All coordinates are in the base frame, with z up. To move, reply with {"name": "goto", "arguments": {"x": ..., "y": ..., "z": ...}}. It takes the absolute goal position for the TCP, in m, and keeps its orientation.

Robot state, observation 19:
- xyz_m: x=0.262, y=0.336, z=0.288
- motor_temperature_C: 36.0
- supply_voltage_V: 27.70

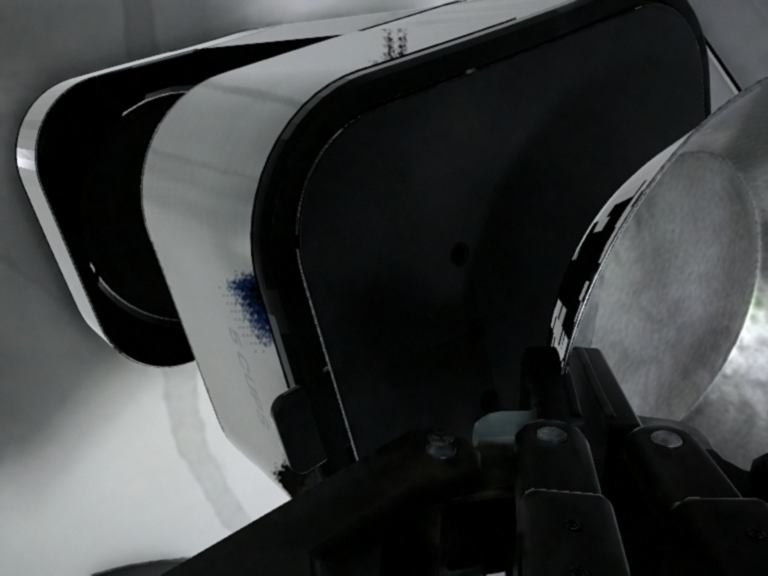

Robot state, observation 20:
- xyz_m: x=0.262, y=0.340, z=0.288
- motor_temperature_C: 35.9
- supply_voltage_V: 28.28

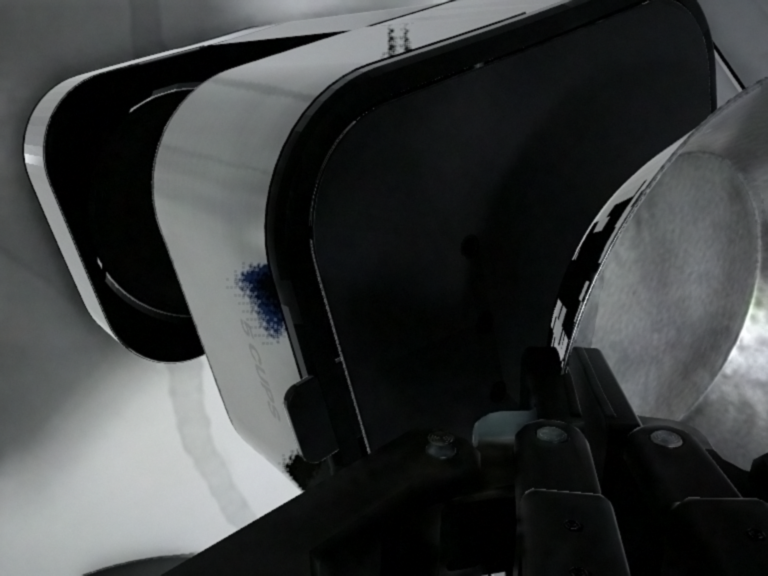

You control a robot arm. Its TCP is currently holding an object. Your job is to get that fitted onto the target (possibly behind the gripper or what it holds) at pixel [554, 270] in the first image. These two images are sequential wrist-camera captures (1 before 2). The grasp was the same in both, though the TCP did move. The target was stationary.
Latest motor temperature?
35.9 C
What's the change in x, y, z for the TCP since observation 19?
x=0.000, y=0.004, z=0.000
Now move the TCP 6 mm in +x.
{"name": "goto", "arguments": {"x": 0.268, "y": 0.340, "z": 0.288}}
